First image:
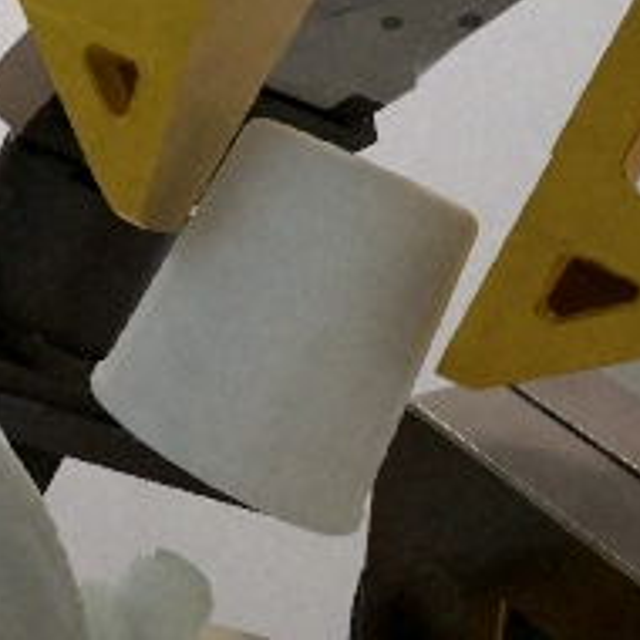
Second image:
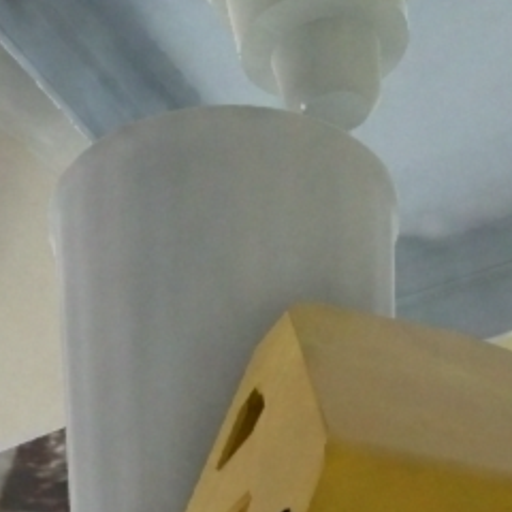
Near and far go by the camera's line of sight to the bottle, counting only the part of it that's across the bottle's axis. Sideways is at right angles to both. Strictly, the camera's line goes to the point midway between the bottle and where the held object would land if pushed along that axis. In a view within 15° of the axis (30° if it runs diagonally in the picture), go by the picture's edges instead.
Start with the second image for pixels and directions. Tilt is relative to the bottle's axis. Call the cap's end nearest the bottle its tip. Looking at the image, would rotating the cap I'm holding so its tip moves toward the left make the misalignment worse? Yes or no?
No

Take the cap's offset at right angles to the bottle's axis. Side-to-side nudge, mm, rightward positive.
9 mm

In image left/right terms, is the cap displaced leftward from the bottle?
Yes

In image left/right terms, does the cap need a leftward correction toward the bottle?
No
